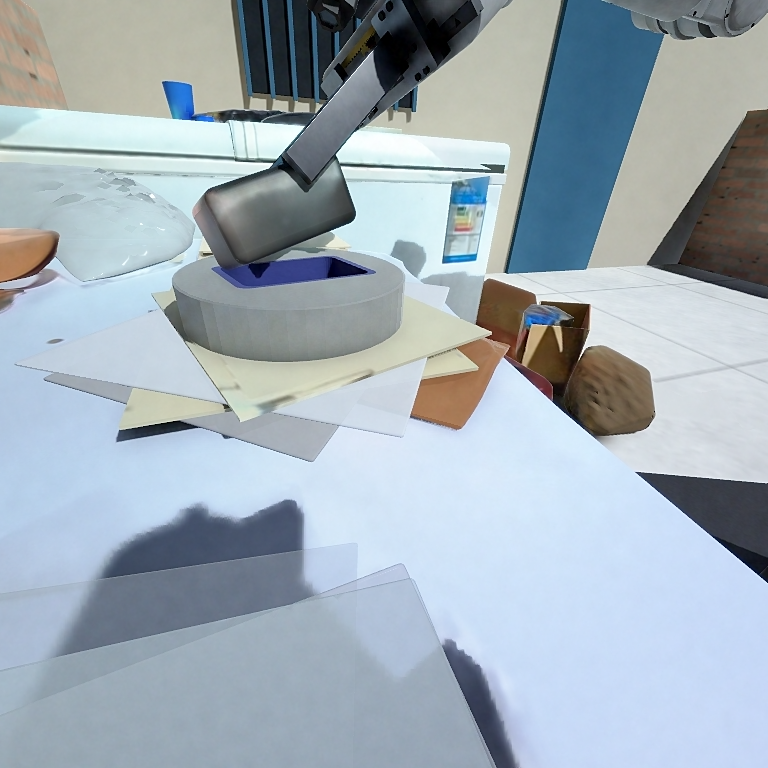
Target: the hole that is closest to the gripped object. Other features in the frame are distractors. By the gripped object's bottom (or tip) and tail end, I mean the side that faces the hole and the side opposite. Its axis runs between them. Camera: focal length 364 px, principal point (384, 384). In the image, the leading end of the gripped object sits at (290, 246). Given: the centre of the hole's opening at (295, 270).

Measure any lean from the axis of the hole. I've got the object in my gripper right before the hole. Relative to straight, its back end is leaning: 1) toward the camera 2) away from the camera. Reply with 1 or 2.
2
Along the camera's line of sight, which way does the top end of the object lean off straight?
Away from the camera
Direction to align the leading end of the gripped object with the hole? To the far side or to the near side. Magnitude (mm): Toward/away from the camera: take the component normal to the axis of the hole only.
Unclear from this view: somewhere between 6.0 mm to the near side and 5.0 mm to the far side. I'd look again from closer, or from another side.
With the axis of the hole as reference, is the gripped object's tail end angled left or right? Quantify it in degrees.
left, 20 degrees
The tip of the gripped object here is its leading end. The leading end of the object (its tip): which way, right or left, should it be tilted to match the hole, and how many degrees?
Left, 20°
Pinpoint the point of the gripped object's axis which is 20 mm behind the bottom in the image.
(276, 214)
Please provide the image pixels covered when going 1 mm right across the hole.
1.5
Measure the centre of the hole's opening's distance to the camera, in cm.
26.1 cm
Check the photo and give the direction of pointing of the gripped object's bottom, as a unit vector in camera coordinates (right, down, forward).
[0.33, 0.84, 0.43]
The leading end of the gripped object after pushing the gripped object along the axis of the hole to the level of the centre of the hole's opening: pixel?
(292, 271)
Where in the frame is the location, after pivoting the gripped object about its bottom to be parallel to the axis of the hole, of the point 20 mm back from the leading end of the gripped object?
(287, 212)
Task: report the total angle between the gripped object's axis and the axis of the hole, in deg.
22 degrees
